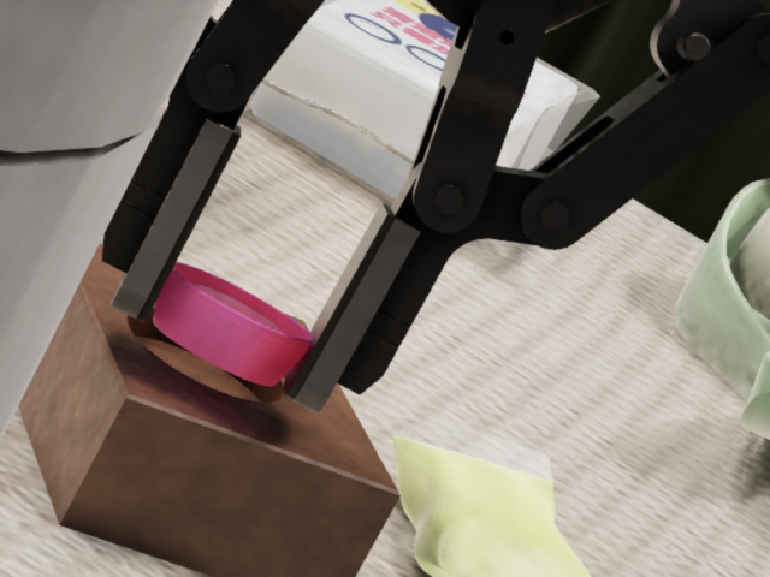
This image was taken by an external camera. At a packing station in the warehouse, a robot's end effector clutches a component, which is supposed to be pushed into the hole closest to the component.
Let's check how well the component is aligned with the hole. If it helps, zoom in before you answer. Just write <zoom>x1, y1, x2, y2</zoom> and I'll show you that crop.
<zoom>50, 237, 390, 577</zoom>
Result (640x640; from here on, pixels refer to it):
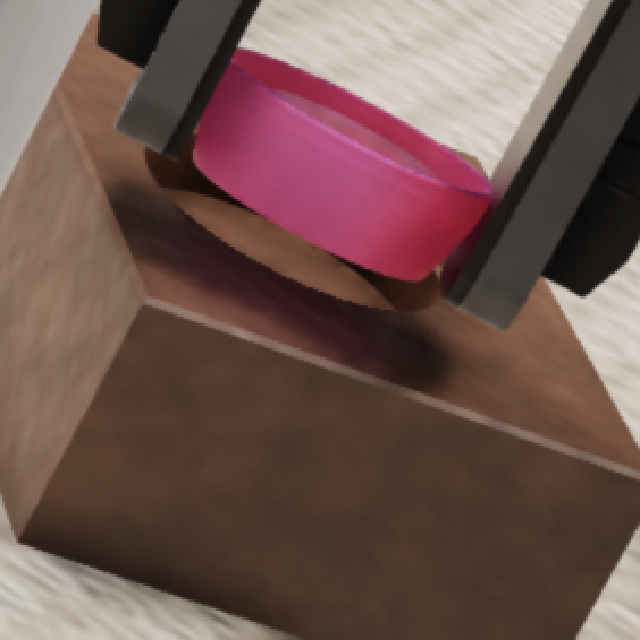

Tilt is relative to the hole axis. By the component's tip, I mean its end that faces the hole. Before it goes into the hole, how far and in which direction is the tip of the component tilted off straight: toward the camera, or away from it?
9° toward the camera

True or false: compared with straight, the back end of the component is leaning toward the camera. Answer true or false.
false

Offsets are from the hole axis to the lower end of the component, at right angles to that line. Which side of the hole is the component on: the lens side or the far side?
the lens side
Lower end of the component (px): (307, 218)
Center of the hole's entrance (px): (293, 221)
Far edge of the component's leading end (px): (317, 199)
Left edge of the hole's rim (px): (147, 144)
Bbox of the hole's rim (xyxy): [145, 133, 440, 310]
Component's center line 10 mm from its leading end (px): (357, 127)
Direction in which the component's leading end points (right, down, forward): [-0.48, 0.87, 0.11]
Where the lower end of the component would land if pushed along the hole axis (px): (276, 277)
